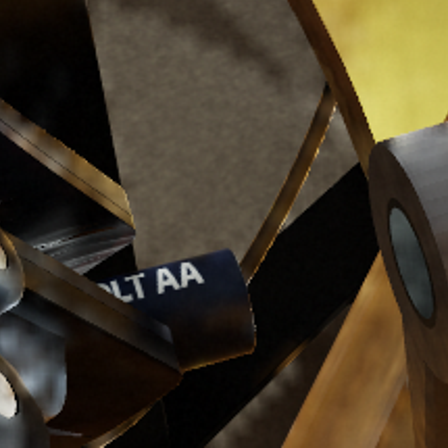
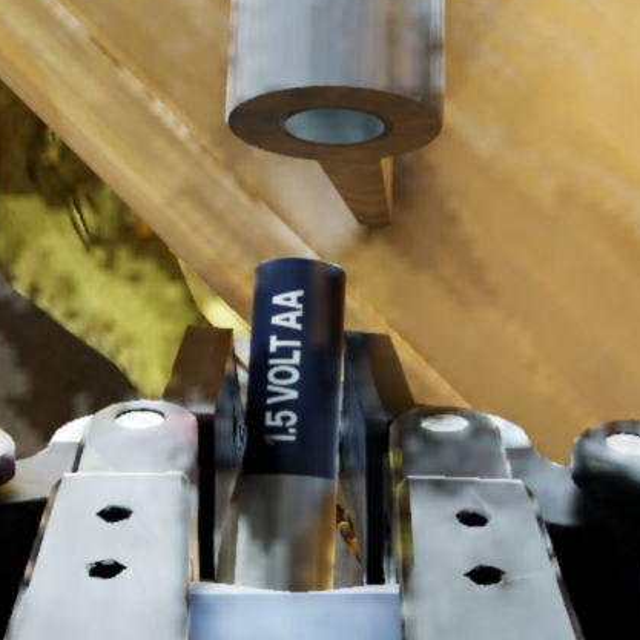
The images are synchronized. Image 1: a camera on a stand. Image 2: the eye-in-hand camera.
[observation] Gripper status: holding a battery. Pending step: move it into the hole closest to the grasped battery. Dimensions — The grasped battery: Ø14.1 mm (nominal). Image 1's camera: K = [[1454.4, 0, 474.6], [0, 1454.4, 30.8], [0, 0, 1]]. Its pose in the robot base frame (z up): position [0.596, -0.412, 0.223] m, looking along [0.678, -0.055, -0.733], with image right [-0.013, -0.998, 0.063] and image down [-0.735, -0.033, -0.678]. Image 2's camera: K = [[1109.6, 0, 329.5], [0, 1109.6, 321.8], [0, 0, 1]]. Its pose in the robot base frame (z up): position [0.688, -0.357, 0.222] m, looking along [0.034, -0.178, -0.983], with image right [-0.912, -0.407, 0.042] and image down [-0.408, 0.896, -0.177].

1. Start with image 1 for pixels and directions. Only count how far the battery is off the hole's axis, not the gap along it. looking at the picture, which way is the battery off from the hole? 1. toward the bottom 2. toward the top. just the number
2
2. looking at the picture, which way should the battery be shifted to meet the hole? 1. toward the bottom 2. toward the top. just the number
1
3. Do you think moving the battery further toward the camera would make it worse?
No
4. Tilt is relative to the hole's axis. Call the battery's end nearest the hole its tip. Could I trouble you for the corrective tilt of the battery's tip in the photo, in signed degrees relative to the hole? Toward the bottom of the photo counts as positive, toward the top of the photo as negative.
-3°
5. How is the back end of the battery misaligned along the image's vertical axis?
Tilted up
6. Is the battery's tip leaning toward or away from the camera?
It's leaning away from the camera.
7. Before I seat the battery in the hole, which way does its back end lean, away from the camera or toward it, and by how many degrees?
Toward the camera, by 2 degrees.
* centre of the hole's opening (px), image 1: (410, 263)
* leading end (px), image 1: (243, 298)
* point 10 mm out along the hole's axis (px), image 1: (340, 286)
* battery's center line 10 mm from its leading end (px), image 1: (168, 318)
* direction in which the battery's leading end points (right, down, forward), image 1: [0.92, -0.20, 0.34]
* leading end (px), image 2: (300, 269)
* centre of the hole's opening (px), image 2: (334, 127)
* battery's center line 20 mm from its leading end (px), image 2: (293, 397)
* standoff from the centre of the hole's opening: 22.0 mm
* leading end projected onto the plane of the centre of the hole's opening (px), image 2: (305, 132)
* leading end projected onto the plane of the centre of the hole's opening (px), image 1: (398, 249)
